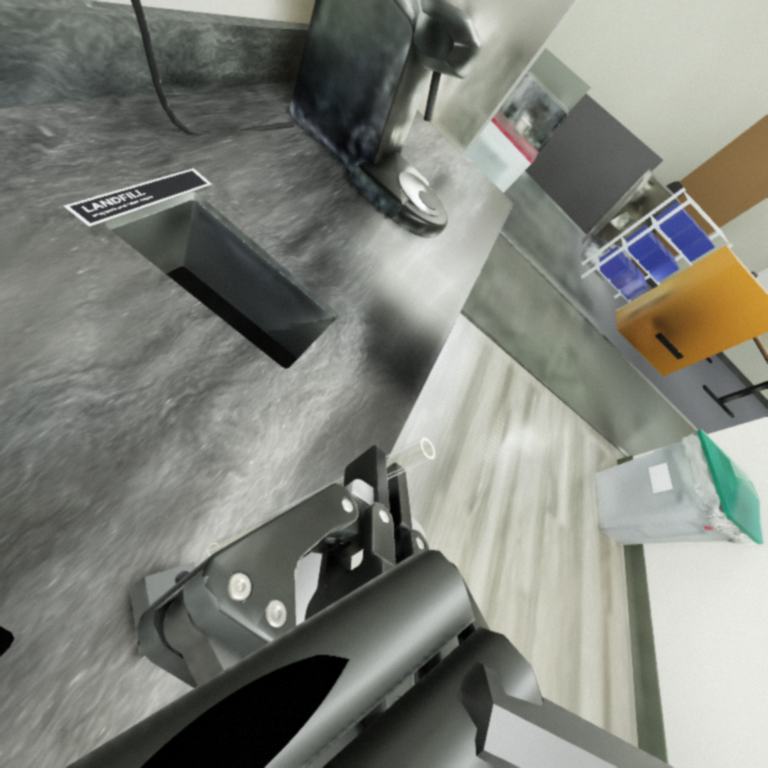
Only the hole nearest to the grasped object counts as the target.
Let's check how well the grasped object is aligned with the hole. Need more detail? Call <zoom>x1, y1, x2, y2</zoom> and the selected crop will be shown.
<zoom>140, 510, 240, 610</zoom>
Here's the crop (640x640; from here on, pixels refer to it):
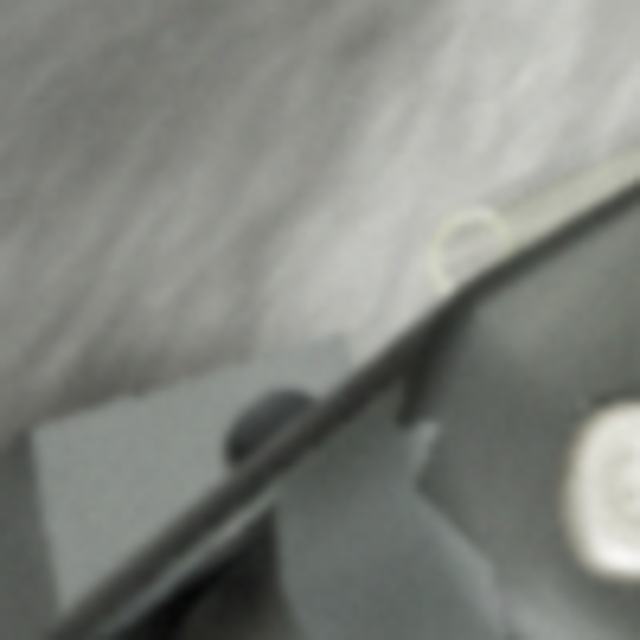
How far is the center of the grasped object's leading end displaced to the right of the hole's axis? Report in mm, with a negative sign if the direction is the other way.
2.7
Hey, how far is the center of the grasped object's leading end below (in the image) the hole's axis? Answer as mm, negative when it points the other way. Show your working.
Leading end at [470, 255], hole at [279, 443]
Gap along the axis ≈ 35.2 mm
Pushed straight in, it lands at [336, 370]
Its miss has a component of 88.1 px toward the top of the picture
Scale that way ≈ 9.12 px/mm
Offset = 88.1 / 9.12 = 9.7 mm
Final answer: -9.7
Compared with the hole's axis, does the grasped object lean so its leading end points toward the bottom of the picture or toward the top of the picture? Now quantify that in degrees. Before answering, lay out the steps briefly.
Leading end at [470, 255]
30 mm back along its center line: [595, 196]
If it were straight, that would be at [596, 147]
The difference has a component of 43.5 px toward the bottom of the picture
At about 8.97 px/mm, that's 43.5 / 8.97 = 4.8 mm
Its rear end leans asin(4.8 / 30) = 9° that way, so its leading end points toward the top of the picture
Final answer: Up, 9 deg
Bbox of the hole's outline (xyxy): [224, 389, 332, 498]
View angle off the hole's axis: 26 deg
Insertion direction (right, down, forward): [-0.67, 0.60, 0.43]
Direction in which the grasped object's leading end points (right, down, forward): [-0.71, 0.46, 0.53]
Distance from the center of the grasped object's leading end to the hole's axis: 10.0 mm
